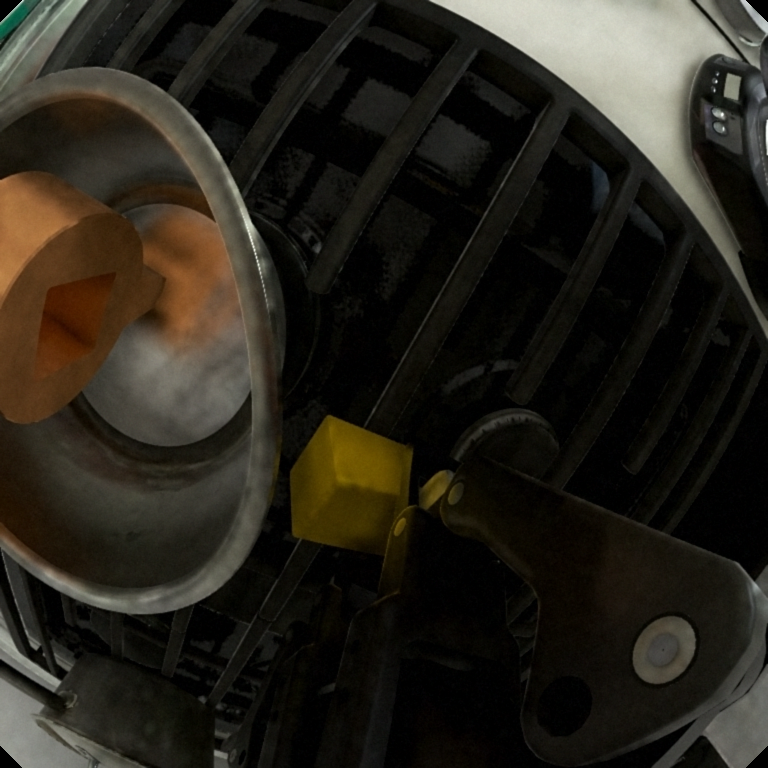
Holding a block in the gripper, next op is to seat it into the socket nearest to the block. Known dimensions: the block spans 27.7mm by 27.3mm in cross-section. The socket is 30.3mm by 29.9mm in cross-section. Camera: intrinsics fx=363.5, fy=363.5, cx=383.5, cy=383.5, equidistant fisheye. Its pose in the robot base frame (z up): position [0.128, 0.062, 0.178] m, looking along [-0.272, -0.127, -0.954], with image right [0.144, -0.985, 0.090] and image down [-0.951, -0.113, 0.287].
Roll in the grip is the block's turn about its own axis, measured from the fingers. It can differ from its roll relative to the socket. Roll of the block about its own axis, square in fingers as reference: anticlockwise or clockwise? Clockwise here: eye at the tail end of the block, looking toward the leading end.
clockwise
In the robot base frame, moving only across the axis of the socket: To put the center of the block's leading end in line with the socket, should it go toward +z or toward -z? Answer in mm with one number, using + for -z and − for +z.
-4.7
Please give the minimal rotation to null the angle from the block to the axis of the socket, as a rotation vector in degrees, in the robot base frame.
[-12, 6, -3]
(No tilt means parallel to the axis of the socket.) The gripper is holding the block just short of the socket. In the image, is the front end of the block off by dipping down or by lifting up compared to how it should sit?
down
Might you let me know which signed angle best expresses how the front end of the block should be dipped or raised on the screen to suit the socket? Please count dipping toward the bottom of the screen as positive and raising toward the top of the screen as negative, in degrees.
-9.1°
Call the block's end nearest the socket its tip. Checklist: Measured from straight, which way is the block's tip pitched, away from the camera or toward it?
The tip is pitched 10.8° toward the camera.
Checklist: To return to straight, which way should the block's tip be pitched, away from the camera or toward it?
The tip should be pitched 10.8° away from the camera.
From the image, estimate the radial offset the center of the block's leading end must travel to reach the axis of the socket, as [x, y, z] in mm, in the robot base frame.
[1.9, -0.9, 4.7]
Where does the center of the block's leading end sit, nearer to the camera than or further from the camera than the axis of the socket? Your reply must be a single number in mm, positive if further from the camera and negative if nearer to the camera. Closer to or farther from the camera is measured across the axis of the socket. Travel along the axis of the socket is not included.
5.1
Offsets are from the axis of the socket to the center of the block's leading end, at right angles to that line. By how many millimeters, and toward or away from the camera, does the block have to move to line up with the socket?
5.1 mm toward the camera.
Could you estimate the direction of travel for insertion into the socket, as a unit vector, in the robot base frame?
[0.43, 0.90, 0.00]
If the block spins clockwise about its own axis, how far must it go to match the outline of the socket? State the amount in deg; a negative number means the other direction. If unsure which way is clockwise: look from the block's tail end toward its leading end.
1.7
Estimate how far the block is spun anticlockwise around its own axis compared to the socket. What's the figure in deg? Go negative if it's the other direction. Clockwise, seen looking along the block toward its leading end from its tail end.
1.7
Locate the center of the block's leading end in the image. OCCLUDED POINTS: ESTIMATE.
[309, 474]
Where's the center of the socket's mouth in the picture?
[73, 324]
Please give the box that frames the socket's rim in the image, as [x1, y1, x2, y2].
[33, 271, 117, 384]
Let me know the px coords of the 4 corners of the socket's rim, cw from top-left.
[48, 287], [117, 271], [94, 350], [33, 384]
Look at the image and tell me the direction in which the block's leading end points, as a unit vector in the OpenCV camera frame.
[-0.81, -0.39, -0.44]
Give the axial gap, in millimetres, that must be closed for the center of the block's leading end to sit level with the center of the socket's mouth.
83.8 mm
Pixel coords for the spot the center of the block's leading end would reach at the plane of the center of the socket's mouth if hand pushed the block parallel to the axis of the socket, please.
[81, 328]
